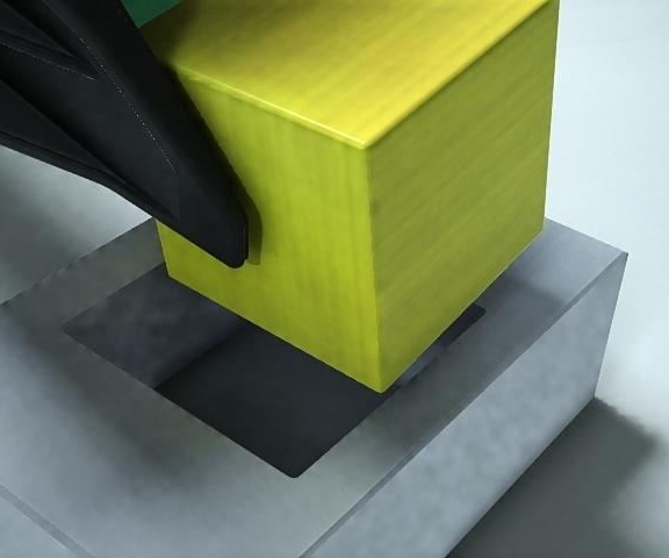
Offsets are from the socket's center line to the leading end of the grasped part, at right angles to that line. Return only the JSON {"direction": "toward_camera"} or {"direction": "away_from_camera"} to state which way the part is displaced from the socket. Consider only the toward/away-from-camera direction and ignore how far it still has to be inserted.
{"direction": "away_from_camera"}
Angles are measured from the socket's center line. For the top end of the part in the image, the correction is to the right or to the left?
right
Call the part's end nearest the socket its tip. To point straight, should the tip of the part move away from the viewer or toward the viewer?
toward
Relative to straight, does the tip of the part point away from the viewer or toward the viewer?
away
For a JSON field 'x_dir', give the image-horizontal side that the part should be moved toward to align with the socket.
left
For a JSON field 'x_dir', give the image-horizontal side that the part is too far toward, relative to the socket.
right
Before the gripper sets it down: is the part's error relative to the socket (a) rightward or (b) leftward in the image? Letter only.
a
